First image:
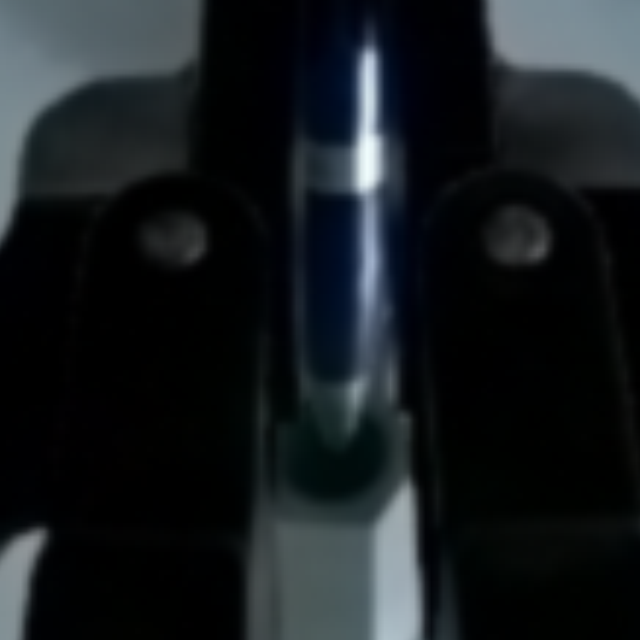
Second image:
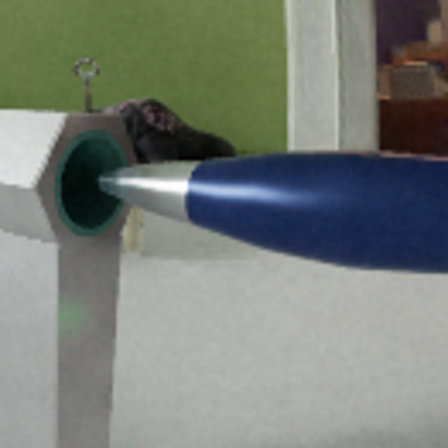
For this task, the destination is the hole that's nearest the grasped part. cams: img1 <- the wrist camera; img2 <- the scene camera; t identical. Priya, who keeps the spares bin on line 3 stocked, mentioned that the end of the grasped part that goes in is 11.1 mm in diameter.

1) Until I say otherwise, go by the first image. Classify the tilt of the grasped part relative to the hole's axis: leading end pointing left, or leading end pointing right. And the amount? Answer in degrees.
0 degrees
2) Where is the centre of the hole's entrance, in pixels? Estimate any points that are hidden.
[331, 450]
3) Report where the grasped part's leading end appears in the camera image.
[337, 441]
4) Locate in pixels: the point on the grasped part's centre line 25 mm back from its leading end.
[337, 291]
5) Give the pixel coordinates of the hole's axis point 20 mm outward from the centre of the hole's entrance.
[329, 334]
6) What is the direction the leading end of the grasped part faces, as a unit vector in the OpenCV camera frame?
[0.00, 0.78, 0.62]
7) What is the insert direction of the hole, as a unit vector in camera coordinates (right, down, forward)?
[0.01, 0.78, 0.62]
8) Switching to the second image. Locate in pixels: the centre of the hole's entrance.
[93, 183]
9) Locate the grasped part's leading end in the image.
[104, 181]
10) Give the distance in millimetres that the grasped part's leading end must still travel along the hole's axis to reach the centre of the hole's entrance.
2.6 mm
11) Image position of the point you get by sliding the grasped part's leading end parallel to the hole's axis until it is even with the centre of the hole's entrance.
[90, 179]
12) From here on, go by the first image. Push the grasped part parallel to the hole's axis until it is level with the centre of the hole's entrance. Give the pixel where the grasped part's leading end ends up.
[337, 455]
